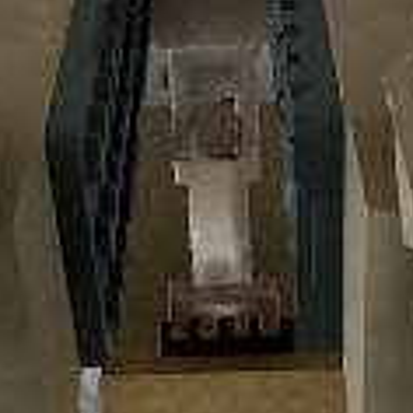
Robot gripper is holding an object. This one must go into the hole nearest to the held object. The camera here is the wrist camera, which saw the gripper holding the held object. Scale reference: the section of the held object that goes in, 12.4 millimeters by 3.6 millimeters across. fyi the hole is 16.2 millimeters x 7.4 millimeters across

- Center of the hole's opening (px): (226, 336)
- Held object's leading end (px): (224, 331)
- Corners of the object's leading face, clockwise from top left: (172, 326), (276, 322), (278, 336), (172, 341)
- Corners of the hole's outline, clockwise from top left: (159, 320), (292, 317), (296, 354), (157, 357)
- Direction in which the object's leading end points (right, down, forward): [0.04, 0.90, 0.43]

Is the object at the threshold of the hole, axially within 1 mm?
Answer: Yes
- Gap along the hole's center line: 0.9 mm
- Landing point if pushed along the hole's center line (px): (224, 337)
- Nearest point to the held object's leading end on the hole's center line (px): (226, 331)

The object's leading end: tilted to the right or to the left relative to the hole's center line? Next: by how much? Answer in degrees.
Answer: 1° right

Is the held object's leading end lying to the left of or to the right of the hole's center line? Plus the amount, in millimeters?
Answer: 0.1 mm left

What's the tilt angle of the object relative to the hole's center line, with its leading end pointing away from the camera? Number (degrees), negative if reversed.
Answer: -6

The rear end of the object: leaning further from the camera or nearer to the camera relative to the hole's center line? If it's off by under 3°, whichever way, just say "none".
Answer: Further
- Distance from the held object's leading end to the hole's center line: 0.2 mm
